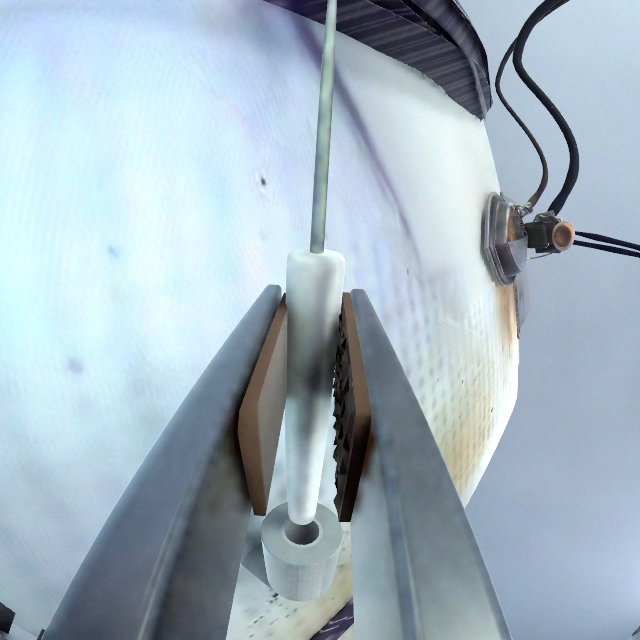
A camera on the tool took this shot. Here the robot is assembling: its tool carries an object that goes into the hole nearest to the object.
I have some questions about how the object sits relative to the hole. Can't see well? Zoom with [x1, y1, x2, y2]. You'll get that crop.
[230, 440, 350, 560]
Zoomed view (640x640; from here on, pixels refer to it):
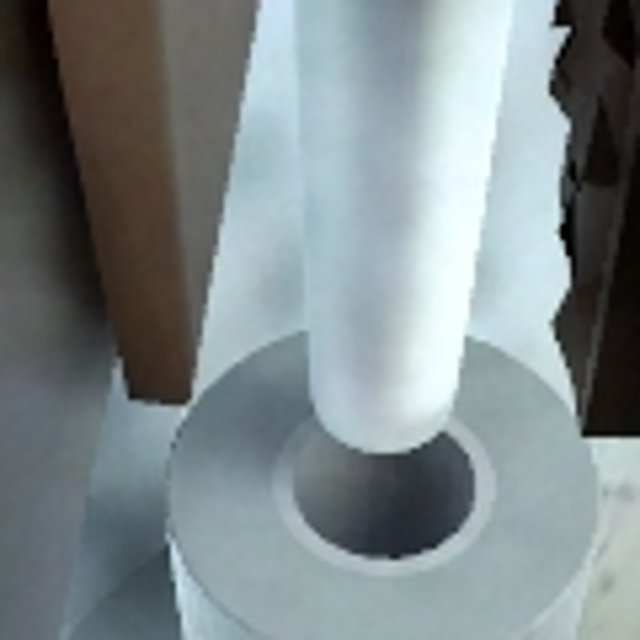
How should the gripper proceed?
Shift the object 2 mm to the near side. Then push it straight in.
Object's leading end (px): [382, 403]
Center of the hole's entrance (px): [384, 482]
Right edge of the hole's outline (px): [478, 486]
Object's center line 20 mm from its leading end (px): [390, 239]
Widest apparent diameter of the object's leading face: 140 px
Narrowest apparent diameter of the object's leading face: 112 px
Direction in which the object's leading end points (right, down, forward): [-0.06, 0.91, 0.40]
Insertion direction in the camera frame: [-0.06, 0.92, 0.38]
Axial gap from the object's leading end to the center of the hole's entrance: 7 mm
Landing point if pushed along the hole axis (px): [380, 456]
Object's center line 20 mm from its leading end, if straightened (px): [388, 234]
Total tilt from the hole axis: 1°
